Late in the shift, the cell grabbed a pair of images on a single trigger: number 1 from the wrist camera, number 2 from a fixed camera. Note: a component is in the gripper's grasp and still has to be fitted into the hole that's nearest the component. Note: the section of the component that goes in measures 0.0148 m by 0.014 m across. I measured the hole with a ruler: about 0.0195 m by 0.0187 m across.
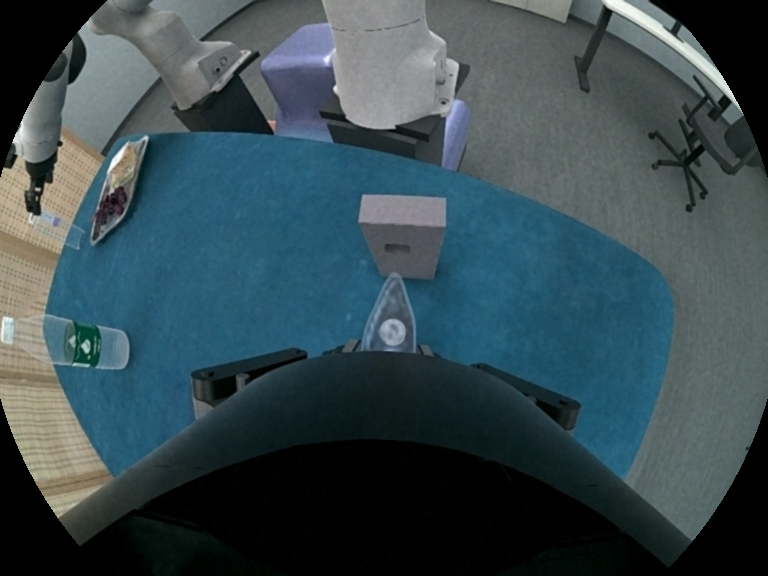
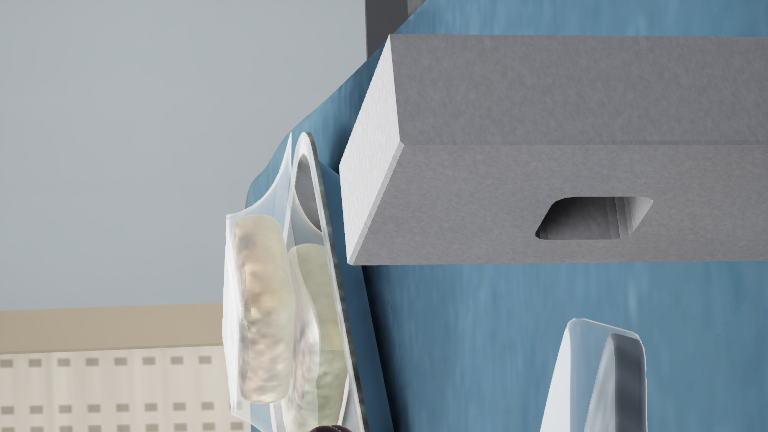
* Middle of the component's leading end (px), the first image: (394, 275)
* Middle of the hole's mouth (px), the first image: (397, 249)
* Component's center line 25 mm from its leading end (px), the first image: (391, 306)
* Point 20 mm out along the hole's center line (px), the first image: (394, 274)
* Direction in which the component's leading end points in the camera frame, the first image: [0.09, -0.88, 0.47]
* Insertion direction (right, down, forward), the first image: [0.10, -0.97, 0.22]
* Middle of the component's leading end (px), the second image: (605, 323)
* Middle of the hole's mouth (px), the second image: (593, 218)
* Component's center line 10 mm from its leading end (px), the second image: (598, 374)
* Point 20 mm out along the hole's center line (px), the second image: (606, 321)
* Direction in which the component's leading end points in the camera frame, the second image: [0.16, -0.87, 0.46]
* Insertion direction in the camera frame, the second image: [-0.08, -0.92, 0.39]
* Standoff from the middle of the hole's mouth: 20.4 mm
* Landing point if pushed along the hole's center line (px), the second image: (591, 218)
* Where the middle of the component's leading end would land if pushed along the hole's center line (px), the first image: (397, 248)
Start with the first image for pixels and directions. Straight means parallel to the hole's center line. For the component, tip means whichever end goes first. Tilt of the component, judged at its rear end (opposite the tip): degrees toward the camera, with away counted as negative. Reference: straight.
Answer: 15°
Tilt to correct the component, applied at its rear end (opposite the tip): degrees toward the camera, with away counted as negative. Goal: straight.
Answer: -15°
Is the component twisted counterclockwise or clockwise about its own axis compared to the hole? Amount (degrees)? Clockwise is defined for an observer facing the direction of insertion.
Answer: 6° clockwise
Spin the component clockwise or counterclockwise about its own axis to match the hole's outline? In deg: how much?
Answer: 6° counterclockwise
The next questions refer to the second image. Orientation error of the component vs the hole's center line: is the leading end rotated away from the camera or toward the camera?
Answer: Away
